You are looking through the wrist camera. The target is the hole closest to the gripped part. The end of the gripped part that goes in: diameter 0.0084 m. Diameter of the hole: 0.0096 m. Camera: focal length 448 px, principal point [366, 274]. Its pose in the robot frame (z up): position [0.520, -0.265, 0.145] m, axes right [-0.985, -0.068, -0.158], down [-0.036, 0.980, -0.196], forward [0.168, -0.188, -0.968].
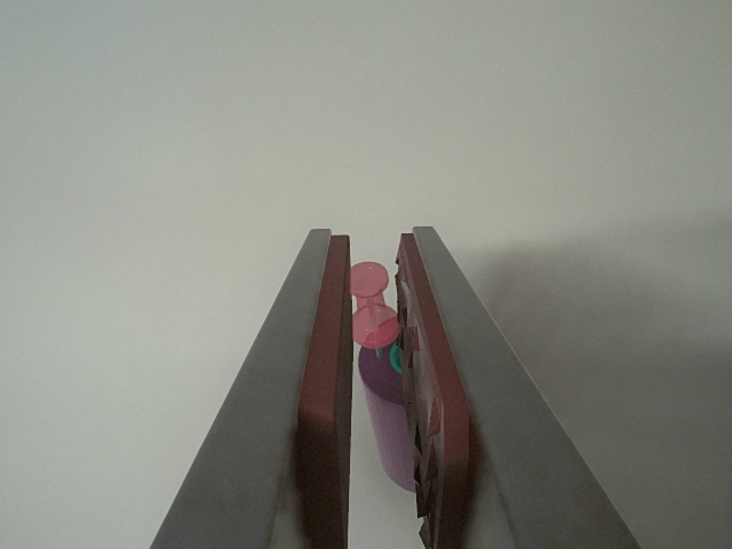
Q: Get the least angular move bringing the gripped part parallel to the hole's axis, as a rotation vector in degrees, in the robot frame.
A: [4, 1, 1]
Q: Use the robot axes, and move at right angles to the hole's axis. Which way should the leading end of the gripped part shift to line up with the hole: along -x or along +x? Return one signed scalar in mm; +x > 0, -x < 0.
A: -7
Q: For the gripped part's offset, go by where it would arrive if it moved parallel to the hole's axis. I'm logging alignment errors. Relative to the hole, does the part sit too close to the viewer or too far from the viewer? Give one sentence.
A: It sits too close to the viewer.
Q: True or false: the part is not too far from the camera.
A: True
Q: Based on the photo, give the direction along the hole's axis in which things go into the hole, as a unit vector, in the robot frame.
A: [-0.05, 0.61, -0.79]
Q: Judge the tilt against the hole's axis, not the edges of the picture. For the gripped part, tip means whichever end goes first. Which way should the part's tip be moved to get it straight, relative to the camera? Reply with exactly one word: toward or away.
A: toward
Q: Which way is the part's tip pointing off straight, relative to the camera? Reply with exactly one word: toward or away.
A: away
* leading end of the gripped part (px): [381, 362]
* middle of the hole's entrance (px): [418, 354]
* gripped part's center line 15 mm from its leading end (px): [372, 311]
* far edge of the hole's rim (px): [414, 336]
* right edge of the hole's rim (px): [441, 351]
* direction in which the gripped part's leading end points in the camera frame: [0.12, 0.71, 0.69]
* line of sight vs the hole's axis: 39°
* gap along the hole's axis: 3 mm
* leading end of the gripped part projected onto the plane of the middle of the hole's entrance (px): [382, 370]
